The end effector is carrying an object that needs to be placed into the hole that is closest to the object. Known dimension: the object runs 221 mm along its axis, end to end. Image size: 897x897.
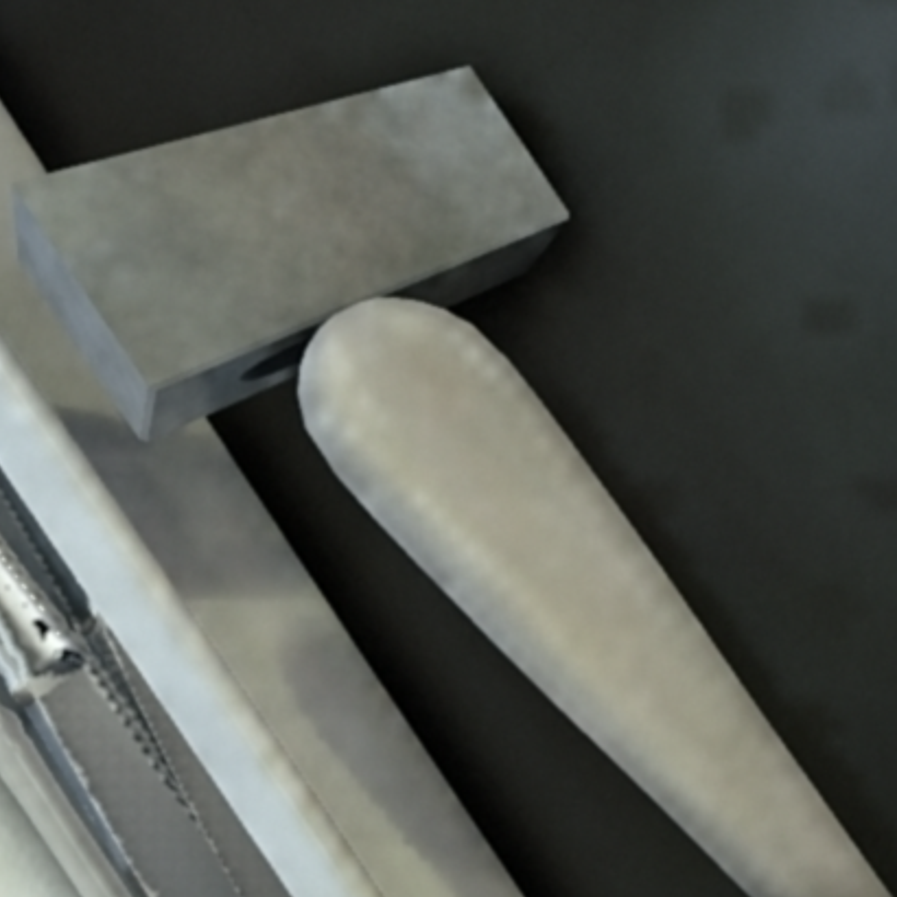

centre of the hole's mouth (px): (332, 338)
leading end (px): (343, 312)
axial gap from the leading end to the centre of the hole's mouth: 2.3 mm
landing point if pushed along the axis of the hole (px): (329, 292)
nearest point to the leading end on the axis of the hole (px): (344, 356)
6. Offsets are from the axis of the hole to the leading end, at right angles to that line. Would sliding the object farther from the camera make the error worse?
No
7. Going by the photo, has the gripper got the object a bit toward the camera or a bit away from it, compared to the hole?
A bit toward the camera, 13.1 mm.
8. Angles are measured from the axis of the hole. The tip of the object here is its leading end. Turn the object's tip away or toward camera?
toward
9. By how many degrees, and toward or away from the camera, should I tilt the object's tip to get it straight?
2 degrees, toward the camera.
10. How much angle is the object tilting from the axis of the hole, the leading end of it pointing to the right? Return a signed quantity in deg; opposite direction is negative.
-6
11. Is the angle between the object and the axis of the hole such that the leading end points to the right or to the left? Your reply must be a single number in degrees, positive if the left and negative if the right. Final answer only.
6
